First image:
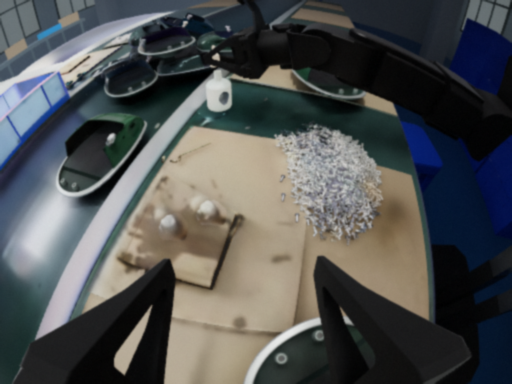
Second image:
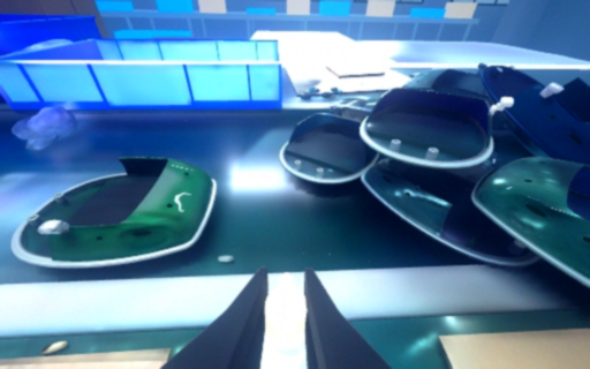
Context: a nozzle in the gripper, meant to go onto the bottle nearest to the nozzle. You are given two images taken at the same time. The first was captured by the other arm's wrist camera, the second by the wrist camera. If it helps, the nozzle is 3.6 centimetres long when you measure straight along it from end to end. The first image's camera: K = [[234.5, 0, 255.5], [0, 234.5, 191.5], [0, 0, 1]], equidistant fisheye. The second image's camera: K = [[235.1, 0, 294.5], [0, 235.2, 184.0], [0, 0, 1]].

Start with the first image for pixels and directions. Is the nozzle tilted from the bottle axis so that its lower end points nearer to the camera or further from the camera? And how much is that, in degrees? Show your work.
If it were straight, the nozzle would be seen about 69° from end-on
It's seen about 70° from end-on
Its upper end leans 70 - 69 = 1° further from the camera, so its lower end points nearer to the camera
Answer: Nearer, 1°

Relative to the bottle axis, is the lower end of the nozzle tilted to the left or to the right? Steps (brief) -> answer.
Lower end at (215, 65)
30 mm back along its center line: (213, 49)
If it were straight, that would be at (214, 49)
The difference has a component of 1.0 px to the left
At about 0.62 px/mm, that's 1.0 / 0.62 = 1.6 mm
Its upper end leans asin(1.6 / 30) = 3° that way, so its lower end points to the right
Answer: Right

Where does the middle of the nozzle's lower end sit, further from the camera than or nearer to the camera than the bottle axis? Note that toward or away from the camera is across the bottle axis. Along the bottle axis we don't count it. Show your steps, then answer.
The first image: lower end at (215, 65), bottle at (217, 71)
The second image: lower end at (285, 327), bottle at (290, 343)
Let g be the gap along the axis, d the offset away from the first image's camera, and s the offset to the right in the first image
s ≈ -2.8 mm
In the first image it looks 10.5 mm out along the axis: 0.92 g + 0.38 d = 10.5
In the second image it looks -2.0 mm across the axis (right is positive): 0.88 d + 0.47 s = -2.0
Solving: g = 11.7 mm, d = -0.8 mm
Answer: Nearer
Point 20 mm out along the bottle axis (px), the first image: (216, 60)
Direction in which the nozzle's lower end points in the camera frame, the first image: [0.04, 0.62, 0.79]
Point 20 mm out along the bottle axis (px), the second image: (290, 324)
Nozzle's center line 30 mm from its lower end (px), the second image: (284, 286)
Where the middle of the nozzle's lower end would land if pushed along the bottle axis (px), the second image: (285, 337)
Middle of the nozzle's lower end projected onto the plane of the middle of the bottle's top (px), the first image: (215, 71)
